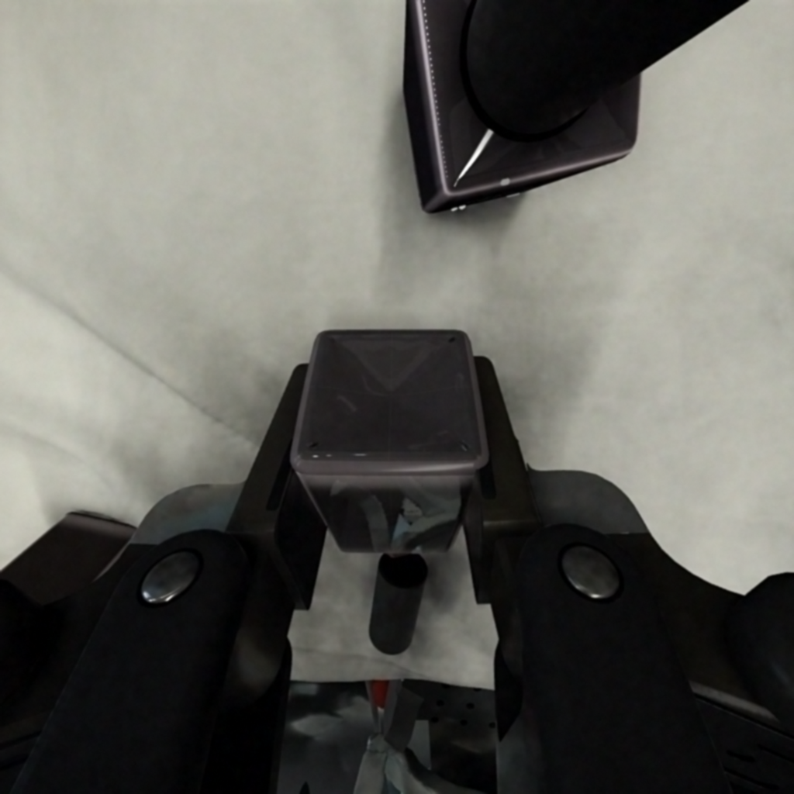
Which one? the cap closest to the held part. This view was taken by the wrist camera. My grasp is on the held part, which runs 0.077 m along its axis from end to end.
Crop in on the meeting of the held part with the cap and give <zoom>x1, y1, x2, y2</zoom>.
<zoom>290, 360, 510, 580</zoom>
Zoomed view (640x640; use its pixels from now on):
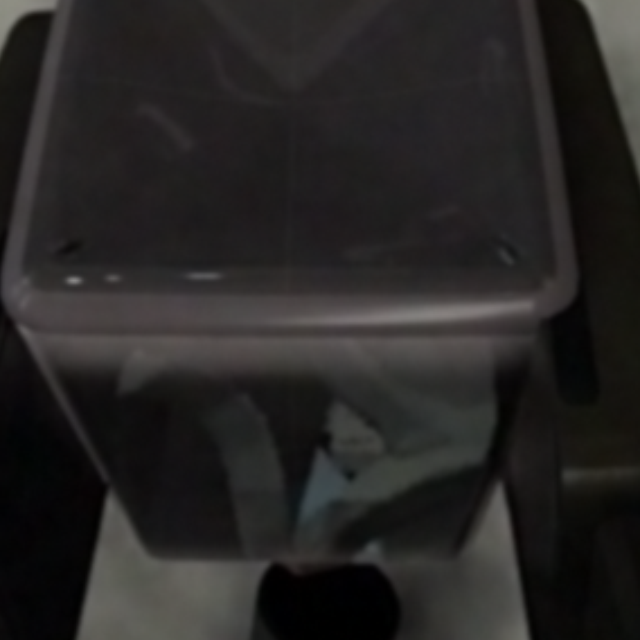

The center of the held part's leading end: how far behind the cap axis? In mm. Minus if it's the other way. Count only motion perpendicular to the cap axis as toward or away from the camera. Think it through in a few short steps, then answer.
Leading end at (309, 515), cap at (328, 600)
Gap along the axis ≈ 13.0 mm
Pushed straight in, it lands at (295, 598)
Its miss has a component of 5.0 px toward the viewer
Scale that way ≈ 7.19 px/mm
Offset = 5.0 / 7.19 = 0.7 mm
Final answer: -0.7

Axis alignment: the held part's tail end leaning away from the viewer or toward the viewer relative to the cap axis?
toward

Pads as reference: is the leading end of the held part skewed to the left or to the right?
left

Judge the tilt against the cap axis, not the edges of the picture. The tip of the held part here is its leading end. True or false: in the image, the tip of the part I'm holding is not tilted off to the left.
True

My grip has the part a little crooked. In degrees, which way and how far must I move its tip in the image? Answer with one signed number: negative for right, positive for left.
3°

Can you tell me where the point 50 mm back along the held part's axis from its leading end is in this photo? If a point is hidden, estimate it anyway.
(303, 312)

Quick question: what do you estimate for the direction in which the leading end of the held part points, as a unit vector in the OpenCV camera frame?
[0.01, 0.60, 0.80]

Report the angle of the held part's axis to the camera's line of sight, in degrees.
16 degrees
